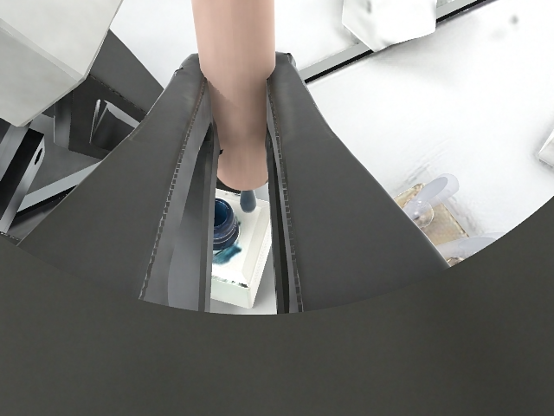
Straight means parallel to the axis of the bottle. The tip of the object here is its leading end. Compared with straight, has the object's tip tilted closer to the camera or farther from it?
Closer to the camera.
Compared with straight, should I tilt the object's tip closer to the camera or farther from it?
Farther from the camera.
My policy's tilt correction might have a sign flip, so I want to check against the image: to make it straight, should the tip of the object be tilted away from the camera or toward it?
The tip should be tilted away from the camera.
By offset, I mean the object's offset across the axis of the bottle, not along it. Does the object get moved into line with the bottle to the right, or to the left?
left
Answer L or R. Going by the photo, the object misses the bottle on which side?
R
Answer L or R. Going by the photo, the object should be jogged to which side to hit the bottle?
L
